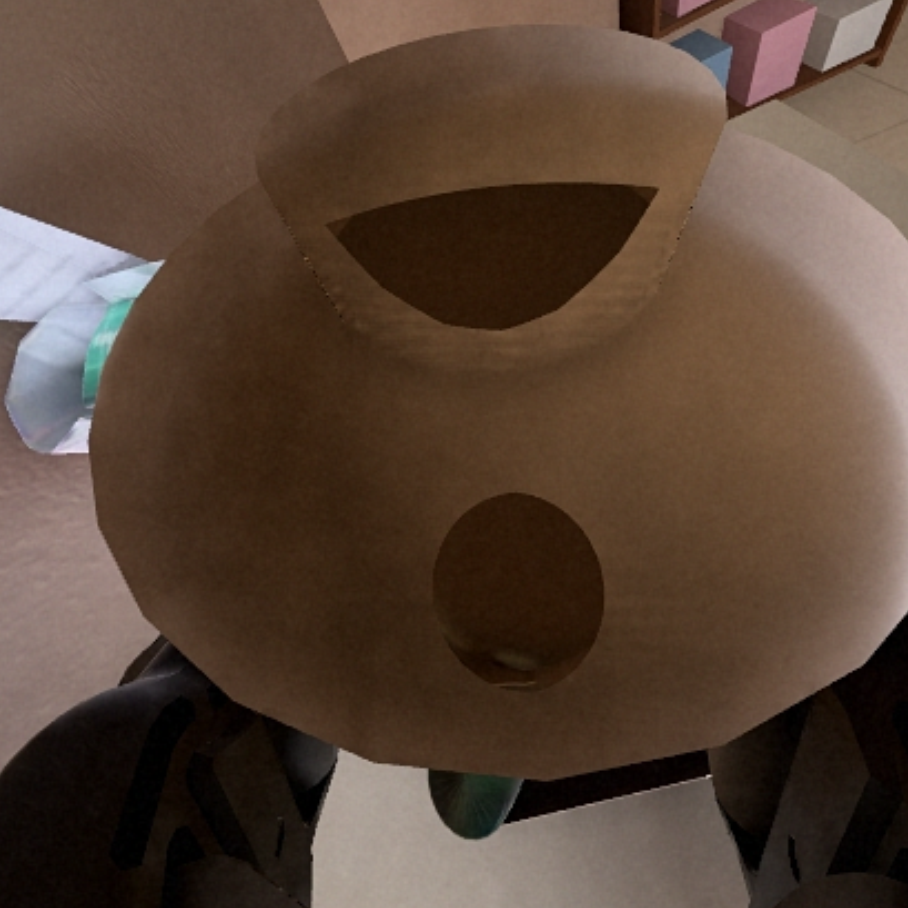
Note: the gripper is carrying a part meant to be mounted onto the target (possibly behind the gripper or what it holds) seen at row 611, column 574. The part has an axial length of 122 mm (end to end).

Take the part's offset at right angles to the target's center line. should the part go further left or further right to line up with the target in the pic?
further right
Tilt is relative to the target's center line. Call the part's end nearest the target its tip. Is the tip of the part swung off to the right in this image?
No.
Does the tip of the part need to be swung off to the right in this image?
Yes.
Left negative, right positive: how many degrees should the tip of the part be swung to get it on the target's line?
14.3°
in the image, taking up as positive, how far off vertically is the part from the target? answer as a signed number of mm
+15.7 mm
